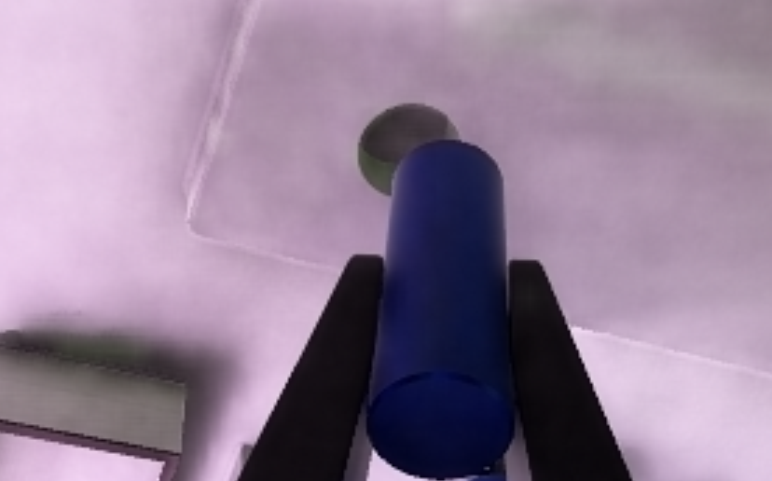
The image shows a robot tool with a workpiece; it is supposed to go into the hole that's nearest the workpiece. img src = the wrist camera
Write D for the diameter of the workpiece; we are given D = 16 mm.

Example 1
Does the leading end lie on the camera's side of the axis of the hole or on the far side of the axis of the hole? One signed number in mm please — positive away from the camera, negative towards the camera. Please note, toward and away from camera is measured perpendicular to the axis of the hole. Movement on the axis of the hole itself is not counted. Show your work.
Leading end at (448, 185), hole at (410, 152)
Gap along the axis ≈ 21.4 mm
Pushed straight in, it lands at (427, 127)
Its miss has a component of 18.4 px towards the camera
Scale that way ≈ 5.6 px/mm
Offset = 18.4 / 5.6 = 3.3 mm
So: -3.3
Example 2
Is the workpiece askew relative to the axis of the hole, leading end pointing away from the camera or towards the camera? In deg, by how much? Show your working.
Leading end at (448, 185)
30 mm back along its center line: (443, 318)
If it were straight, that would be at (486, 295)
The difference has a component of 11.5 px away from the camera
At about 6.91 px/mm, that's 11.5 / 6.91 = 1.7 mm
Its tail end leans asin(1.7 / 30) = 3° that way, so its leading end points towards the camera
So: towards, 3°
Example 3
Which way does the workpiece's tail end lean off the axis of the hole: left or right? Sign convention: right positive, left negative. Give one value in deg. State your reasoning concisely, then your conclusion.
Leading end at (448, 185)
30 mm back along its center line: (443, 318)
If it were straight, that would be at (486, 295)
The difference has a component of 47.8 px left
At about 8.25 px/mm, that's 47.8 / 8.25 = 5.8 mm
Its tail end leans asin(5.8 / 30) = 11° that way, so its leading end points right
So: -11
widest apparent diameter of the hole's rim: 103 px
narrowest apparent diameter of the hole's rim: 93 px
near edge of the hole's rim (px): (395, 107)
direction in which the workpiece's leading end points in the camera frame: [0.02, -0.52, 0.85]
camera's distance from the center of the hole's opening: 18.5 cm
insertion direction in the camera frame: [-0.15, -0.42, 0.89]
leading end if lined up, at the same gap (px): (428, 213)
